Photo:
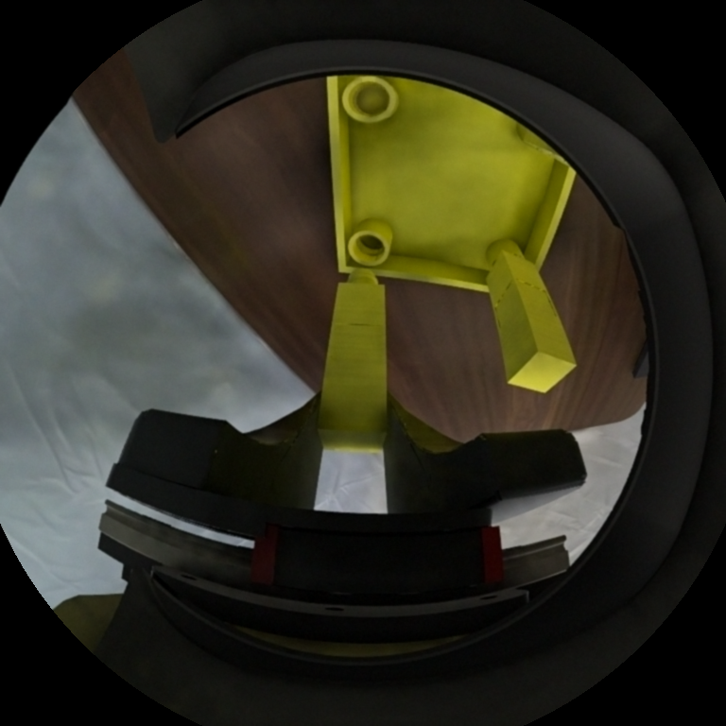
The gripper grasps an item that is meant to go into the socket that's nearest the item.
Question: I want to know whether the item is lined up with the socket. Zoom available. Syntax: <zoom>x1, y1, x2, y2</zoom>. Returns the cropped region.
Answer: <zoom>240, 170, 440, 370</zoom>
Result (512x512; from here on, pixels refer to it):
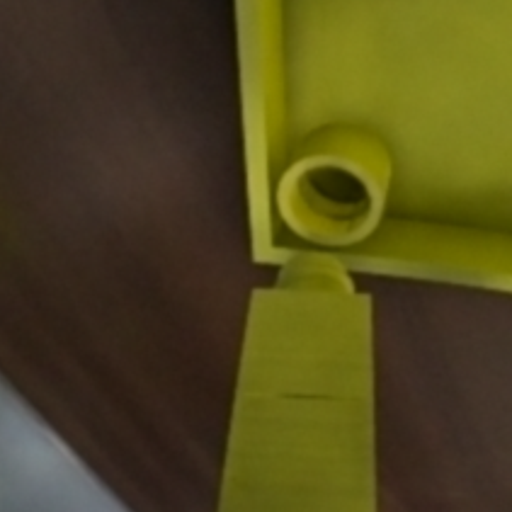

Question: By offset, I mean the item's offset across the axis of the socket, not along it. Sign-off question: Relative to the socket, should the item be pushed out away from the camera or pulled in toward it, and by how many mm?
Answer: In toward the camera, 15.2 mm

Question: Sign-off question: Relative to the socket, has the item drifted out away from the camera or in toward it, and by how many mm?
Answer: Out away from the camera, 15.2 mm

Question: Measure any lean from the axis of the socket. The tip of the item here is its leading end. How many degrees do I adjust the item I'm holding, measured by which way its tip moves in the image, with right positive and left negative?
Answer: 8°

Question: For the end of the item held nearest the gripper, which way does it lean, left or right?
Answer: right
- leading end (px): (313, 279)
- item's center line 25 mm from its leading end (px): (309, 334)
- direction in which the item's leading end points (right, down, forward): [0.04, -0.81, 0.58]
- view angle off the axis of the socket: 31 deg
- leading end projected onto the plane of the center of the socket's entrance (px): (324, 243)
